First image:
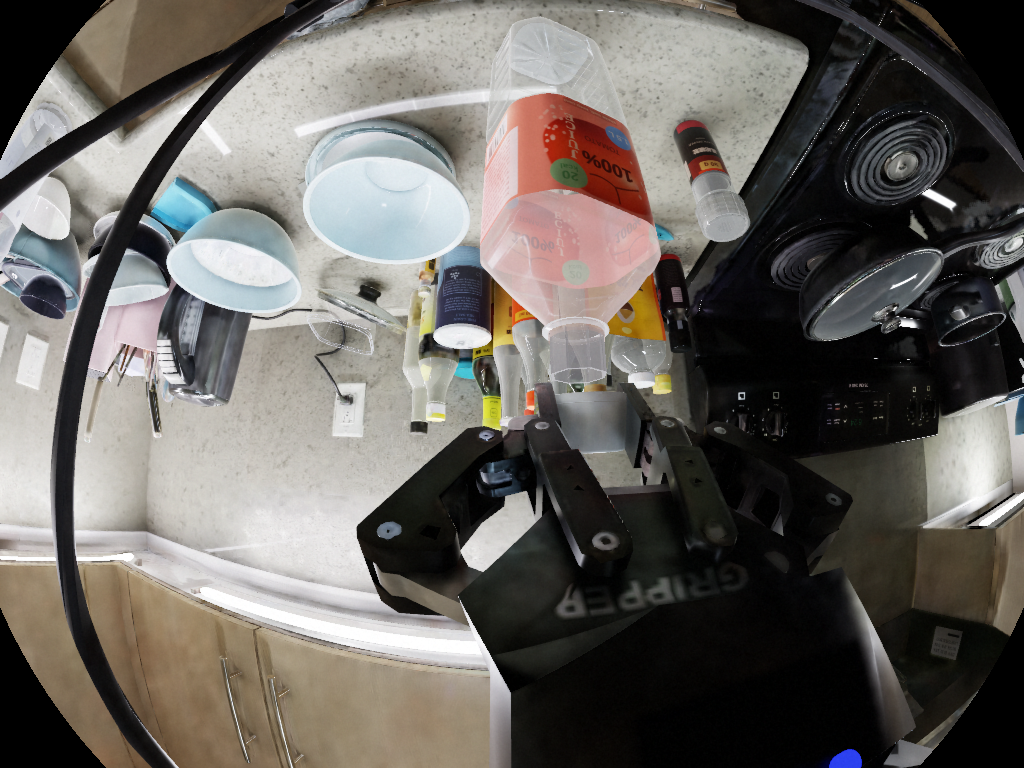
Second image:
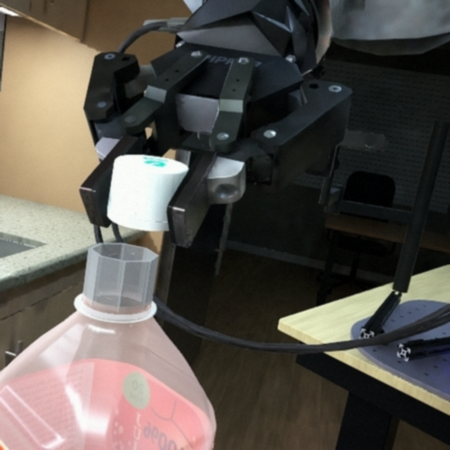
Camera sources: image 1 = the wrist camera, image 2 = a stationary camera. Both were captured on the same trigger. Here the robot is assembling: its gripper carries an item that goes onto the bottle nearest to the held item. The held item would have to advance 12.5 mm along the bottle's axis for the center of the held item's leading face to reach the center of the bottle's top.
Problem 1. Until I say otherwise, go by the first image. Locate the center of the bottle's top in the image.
[578, 376]
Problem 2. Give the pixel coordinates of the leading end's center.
[588, 395]
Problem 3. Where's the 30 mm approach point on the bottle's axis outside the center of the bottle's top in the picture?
[581, 441]
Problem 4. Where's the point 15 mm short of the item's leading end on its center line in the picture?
[589, 431]
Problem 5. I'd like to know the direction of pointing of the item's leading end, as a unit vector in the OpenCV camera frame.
[-0.02, -0.99, 0.13]
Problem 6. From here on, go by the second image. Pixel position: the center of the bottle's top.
[124, 251]
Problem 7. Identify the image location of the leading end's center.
[147, 217]
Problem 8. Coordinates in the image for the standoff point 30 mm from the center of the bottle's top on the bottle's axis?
[134, 176]
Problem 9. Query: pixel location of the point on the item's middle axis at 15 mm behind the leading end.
[150, 183]
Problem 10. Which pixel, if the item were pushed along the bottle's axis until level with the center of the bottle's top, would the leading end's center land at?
[142, 246]
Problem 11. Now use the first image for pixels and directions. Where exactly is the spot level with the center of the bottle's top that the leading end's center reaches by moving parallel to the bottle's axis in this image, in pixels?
[586, 367]
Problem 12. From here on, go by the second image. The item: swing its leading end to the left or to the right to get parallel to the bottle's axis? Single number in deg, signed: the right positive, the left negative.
-2
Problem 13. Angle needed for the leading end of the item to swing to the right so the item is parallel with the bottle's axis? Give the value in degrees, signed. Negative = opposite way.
-2
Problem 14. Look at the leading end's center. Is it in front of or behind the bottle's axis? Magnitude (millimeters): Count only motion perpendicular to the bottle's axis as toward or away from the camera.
Behind, 11.7 mm
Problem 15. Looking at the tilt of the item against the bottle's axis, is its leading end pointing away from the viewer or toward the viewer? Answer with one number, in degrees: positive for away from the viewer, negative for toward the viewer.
7
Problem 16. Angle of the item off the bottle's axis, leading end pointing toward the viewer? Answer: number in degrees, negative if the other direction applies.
-7
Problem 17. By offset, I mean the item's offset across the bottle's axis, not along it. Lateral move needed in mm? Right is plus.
-7.1 mm
